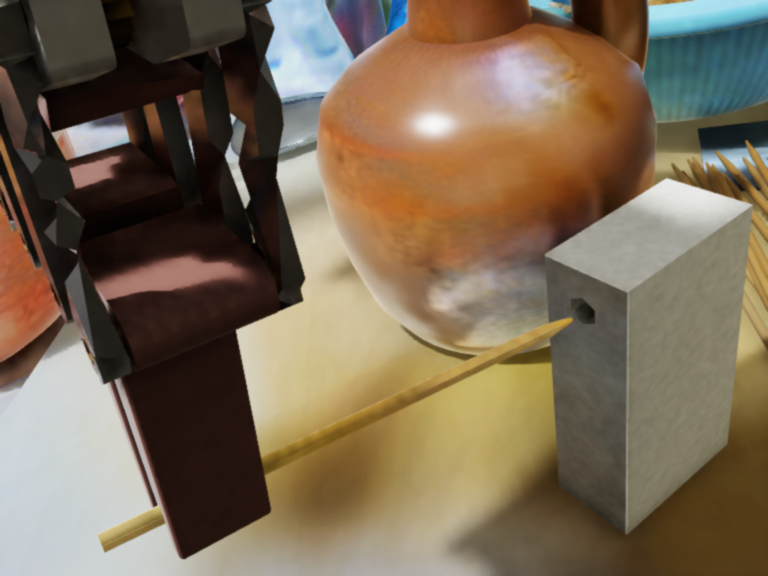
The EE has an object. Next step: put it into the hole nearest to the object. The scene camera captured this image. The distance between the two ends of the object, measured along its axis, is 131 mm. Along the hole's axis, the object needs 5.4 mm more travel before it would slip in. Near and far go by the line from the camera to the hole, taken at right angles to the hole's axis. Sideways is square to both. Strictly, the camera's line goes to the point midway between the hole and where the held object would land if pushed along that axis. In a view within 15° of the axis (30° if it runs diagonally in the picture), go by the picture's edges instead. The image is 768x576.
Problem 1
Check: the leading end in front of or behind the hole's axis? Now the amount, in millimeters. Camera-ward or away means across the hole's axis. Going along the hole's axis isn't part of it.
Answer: In front, 0.8 mm
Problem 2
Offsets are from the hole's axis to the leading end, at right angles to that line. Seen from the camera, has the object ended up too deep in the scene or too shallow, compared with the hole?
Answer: Too shallow
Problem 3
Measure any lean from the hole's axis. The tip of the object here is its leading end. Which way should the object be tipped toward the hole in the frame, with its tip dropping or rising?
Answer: rising
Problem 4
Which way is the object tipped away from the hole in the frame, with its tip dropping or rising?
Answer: dropping
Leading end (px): (571, 319)
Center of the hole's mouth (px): (582, 311)
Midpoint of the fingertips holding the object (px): (208, 499)
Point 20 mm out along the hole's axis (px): (532, 345)
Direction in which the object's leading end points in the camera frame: [0.83, -0.32, 0.45]
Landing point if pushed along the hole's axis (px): (584, 310)
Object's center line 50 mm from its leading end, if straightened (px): (435, 413)
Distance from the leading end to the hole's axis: 0.8 mm
